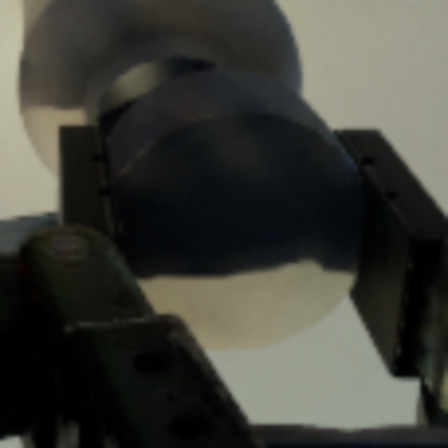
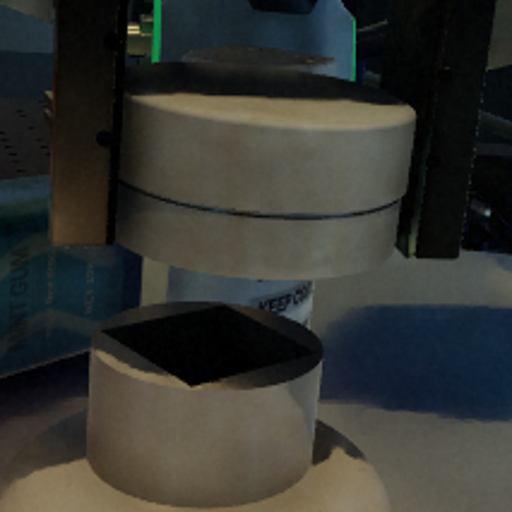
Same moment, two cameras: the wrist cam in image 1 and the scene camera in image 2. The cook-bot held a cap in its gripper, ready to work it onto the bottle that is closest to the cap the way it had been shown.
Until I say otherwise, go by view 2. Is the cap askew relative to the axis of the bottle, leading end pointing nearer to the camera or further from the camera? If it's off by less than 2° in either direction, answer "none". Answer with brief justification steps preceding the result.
If it were straight, the cap would be seen about 73° from end-on
It's seen about 72° from end-on
Its back end leans 73 - 72 = 1° nearer to the camera, so its leading end points further from the camera
Answer: none
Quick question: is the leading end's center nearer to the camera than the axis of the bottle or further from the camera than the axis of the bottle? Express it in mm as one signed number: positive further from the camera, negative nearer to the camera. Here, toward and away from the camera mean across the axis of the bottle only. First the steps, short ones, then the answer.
View 2: leading end at (252, 229), bottle at (209, 341)
View 1: leading end at (216, 179), bottle at (175, 140)
Let g be the gap along the axis, d the offset away from view 2's camera, and s the offset to the right in view 2
s ≈ 4.5 mm
In view 2 it looks 15.3 mm out along the axis: 0.92 g + 0.39 d - 0.01 s = 15.3
In view 1 it looks 7.8 mm out along the axis: 0.41 g - 0.8 d + 0.44 s = 7.8
Solving: g = 16.2 mm, d = 1.0 mm
Answer: 1.0
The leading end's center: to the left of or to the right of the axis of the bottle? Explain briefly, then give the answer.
Leading end at (252, 229), bottle at (209, 341)
Gap along the axis ≈ 16.2 mm
Pushed straight on, it lands at (243, 340)
Its miss has a component of 33.1 px to the right
Scale that way ≈ 7.39 px/mm
Offset = 33.1 / 7.39 = 4.5 mm
Answer: Right
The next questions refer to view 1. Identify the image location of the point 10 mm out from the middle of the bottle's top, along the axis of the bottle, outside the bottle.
(182, 163)
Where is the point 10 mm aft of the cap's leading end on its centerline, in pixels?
(226, 208)
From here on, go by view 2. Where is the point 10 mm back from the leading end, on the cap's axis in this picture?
(259, 157)
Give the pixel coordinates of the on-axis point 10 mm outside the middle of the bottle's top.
(215, 272)
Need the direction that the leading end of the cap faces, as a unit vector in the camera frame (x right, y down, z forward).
[-0.13, 0.94, 0.30]
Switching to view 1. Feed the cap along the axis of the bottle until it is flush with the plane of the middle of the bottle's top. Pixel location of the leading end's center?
(201, 139)
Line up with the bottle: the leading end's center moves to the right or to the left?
Left
